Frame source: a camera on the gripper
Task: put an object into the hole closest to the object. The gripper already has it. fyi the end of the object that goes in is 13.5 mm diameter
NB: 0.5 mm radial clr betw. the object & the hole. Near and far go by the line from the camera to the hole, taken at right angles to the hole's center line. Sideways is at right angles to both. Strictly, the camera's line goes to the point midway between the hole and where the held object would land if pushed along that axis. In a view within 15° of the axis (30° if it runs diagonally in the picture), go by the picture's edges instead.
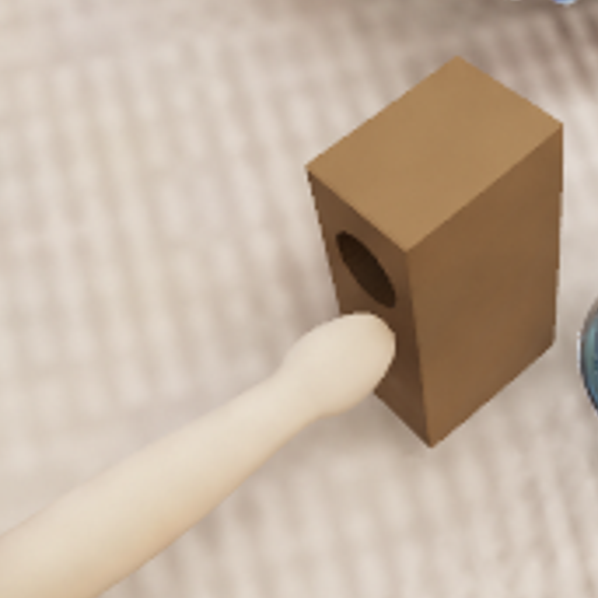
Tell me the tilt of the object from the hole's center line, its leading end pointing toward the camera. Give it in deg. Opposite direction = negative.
-0.6

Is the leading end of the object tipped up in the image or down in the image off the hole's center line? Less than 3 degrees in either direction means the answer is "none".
none
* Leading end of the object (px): (385, 327)
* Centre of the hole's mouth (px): (366, 270)
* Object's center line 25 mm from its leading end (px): (258, 423)
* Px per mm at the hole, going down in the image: 6.4
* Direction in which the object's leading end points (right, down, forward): [0.82, -0.53, 0.22]
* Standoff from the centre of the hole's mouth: 2.5 mm
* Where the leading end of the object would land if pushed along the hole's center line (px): (398, 318)
